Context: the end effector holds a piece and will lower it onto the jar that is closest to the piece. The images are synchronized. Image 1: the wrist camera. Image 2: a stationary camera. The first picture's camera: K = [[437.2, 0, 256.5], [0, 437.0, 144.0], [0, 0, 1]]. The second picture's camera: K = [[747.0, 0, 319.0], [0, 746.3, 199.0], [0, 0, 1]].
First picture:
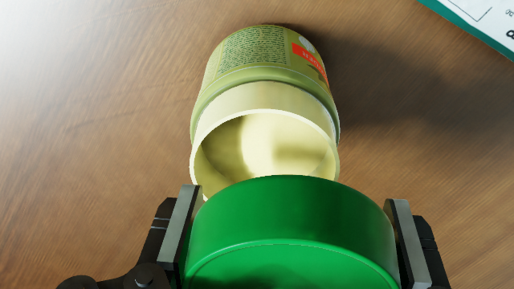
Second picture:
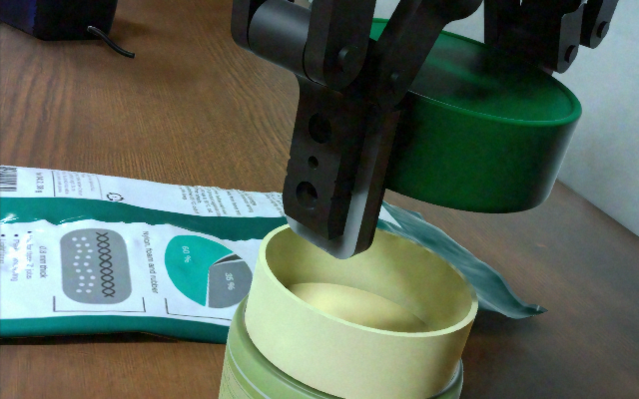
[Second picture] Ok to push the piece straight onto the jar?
No. Swing the piece's rear end 3 deg to the left and 5 deg further from the camera, pivoting on its leading end. Shift the piece 4.8 mm to the left and 8.0 mm nearer to the camera. Then slide it straight on.

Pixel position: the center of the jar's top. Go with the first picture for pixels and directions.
(264, 172)

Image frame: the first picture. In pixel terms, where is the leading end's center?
(291, 243)

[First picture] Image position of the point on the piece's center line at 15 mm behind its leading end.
(289, 283)

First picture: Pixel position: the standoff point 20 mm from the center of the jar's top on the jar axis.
(264, 207)

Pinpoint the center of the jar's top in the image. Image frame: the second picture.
(369, 271)

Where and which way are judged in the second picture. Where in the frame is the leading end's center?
(425, 144)

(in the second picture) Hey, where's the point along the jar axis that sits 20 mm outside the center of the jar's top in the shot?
(387, 206)

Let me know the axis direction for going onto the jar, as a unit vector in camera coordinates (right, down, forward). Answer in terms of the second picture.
[-0.22, 0.90, 0.38]

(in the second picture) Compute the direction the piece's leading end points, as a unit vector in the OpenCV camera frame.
[-0.25, 0.85, 0.47]

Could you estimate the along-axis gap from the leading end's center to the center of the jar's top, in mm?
36.7 mm

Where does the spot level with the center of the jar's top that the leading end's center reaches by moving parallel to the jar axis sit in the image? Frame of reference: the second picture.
(389, 264)

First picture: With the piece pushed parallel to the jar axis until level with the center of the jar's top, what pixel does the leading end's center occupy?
(287, 173)

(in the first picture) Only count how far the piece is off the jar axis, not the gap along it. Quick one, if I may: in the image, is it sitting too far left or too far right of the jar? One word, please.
right

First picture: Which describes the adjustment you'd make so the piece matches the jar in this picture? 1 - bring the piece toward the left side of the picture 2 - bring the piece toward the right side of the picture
1
